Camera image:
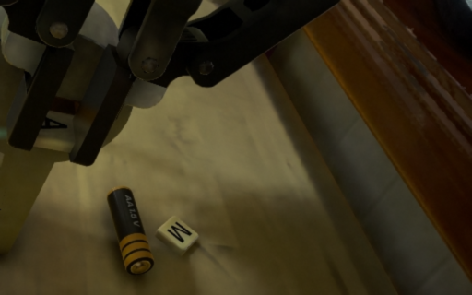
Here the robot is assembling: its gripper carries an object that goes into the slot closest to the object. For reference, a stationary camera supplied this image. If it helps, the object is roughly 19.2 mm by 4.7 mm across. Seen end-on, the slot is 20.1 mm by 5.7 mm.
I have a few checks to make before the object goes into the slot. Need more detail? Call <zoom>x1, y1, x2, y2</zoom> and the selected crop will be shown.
<zoom>0, 70, 130, 200</zoom>
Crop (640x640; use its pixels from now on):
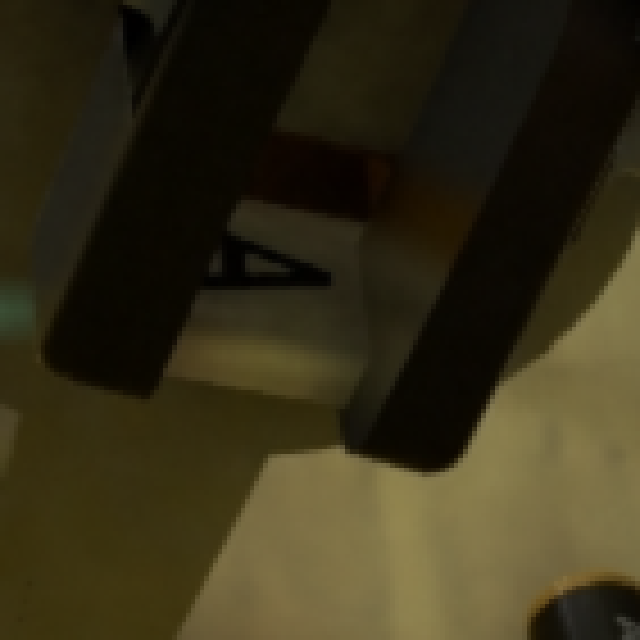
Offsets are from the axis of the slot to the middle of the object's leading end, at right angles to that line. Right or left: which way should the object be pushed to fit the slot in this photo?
It should be pushed to the right.
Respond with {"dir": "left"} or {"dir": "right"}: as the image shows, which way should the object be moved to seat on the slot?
{"dir": "right"}
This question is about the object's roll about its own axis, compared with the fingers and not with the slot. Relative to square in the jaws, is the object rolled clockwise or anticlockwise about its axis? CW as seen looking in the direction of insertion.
anticlockwise
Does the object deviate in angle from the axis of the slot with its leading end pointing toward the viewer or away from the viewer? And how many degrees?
away, 6.1 deg
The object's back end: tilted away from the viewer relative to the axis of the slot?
no
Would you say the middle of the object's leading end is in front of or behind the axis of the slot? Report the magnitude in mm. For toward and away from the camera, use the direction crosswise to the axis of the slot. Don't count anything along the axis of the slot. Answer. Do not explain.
behind, 3.0 mm
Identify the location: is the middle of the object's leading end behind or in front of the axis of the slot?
behind
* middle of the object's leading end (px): (245, 219)
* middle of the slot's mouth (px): (250, 162)
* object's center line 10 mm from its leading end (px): (251, 293)
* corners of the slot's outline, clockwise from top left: (122, 101), (395, 162), (371, 219), (101, 161)
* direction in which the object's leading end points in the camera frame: [-0.29, -0.57, 0.77]
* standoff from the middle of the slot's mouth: 3.1 mm
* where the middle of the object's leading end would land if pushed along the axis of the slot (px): (243, 194)
